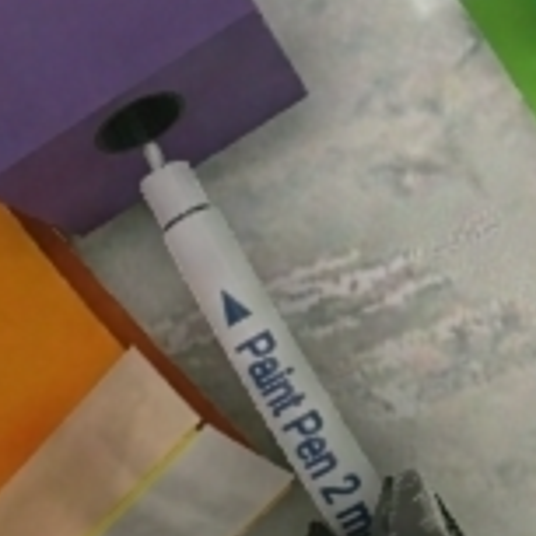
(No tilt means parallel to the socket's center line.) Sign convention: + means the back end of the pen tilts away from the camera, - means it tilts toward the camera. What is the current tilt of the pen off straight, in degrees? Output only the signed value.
+5
